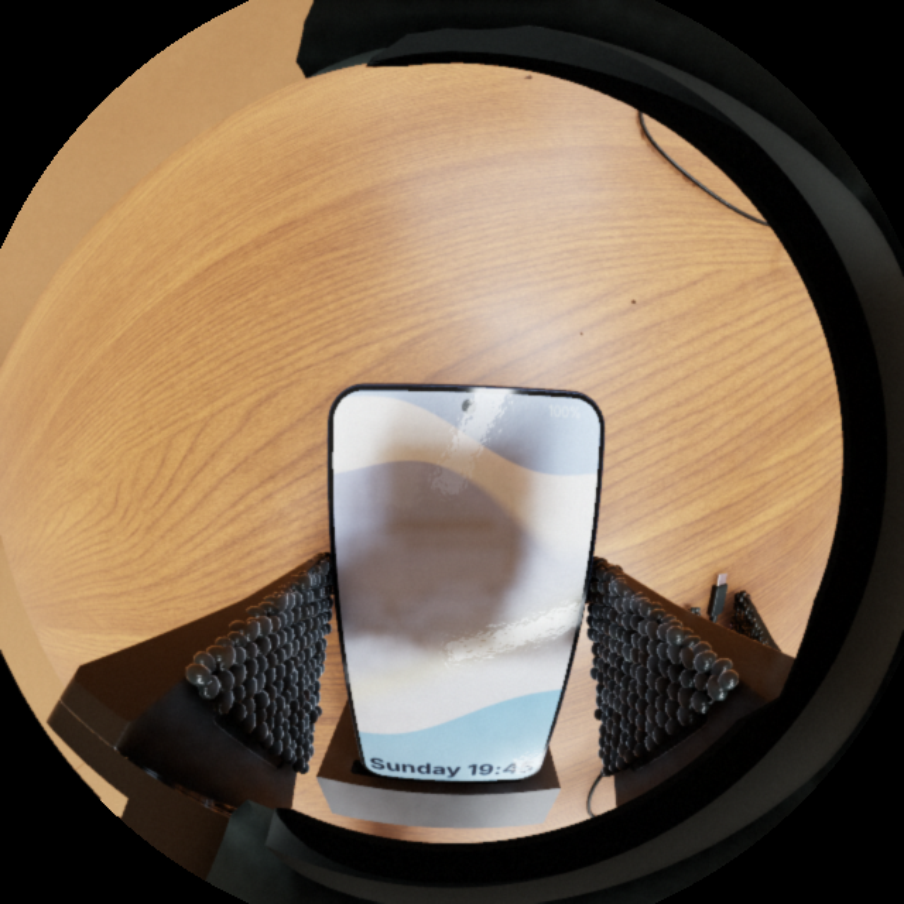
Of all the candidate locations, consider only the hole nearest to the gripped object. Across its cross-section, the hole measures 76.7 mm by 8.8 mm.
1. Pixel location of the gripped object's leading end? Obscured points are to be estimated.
(451, 775)
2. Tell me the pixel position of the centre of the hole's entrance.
(436, 775)
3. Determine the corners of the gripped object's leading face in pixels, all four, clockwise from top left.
(377, 763), (524, 766), (527, 780), (374, 776)
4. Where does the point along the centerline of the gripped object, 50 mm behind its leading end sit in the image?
(455, 708)
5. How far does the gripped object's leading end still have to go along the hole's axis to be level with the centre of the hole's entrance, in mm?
4.0 mm
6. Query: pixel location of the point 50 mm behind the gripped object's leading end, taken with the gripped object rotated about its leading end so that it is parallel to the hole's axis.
(455, 707)
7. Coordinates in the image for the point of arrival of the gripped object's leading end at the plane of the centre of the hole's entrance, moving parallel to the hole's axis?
(450, 779)
